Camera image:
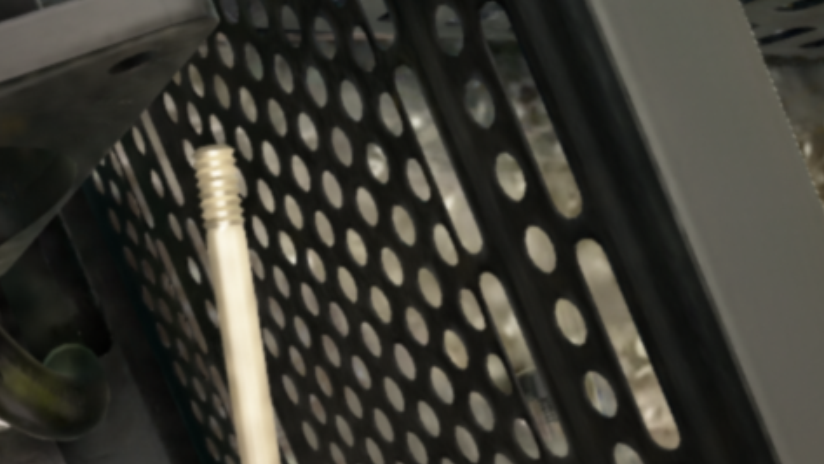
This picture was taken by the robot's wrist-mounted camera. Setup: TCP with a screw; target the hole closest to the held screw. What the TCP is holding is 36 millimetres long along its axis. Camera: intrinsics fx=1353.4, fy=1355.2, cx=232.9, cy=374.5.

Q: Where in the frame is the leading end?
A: (212, 147)
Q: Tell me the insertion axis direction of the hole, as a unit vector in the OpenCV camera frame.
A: [-0.39, -0.92, -0.04]
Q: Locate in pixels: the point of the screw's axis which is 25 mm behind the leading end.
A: (259, 455)
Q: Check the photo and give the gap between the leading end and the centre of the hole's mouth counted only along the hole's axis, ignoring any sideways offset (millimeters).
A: 8.4 mm
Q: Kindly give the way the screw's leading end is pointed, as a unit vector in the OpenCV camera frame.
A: [-0.15, -0.99, -0.03]
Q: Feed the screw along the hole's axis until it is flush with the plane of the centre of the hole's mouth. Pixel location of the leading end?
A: (170, 49)
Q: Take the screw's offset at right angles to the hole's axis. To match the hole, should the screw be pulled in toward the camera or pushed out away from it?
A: Pulled in
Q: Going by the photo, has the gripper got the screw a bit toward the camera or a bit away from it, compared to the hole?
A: A bit away from the camera, 1.6 mm.
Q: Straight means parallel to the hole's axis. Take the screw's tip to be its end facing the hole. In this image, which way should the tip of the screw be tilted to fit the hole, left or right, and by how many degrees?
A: Left, 14 degrees
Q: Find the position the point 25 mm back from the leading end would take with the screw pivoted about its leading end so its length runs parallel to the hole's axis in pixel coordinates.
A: (334, 434)
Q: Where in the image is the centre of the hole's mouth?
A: (132, 61)
